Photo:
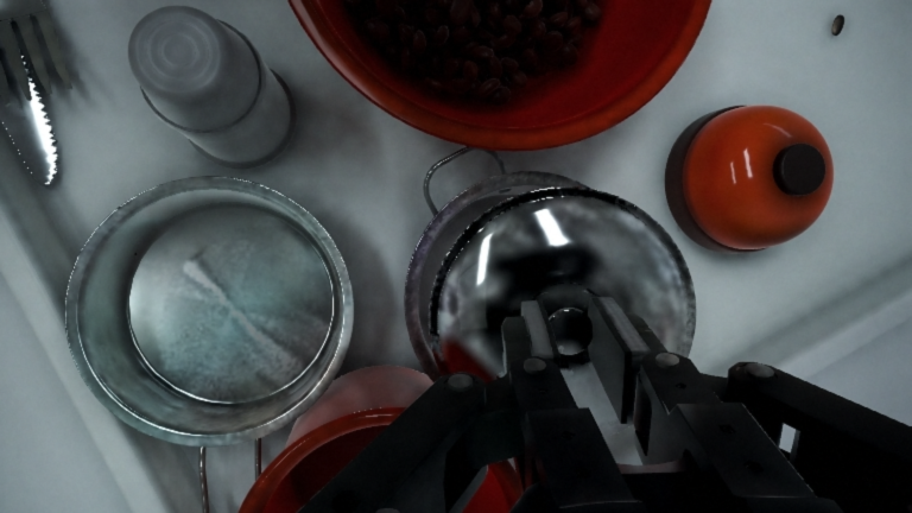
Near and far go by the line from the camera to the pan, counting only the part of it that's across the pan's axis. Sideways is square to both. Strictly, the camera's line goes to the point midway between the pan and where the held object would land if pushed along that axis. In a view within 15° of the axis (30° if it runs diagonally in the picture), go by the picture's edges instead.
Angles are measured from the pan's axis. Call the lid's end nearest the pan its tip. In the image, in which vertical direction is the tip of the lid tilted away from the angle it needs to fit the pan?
Up
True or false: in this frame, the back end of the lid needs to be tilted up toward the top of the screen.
True
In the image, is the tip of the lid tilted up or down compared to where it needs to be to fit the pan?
up
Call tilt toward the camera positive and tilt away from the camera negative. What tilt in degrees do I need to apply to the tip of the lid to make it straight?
+6.3°
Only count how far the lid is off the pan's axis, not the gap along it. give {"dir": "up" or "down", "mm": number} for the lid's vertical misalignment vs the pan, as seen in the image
{"dir": "down", "mm": 3.7}
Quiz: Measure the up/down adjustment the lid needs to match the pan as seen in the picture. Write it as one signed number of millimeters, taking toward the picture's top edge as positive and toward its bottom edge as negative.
+3.7 mm
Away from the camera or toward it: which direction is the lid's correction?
Toward the camera.
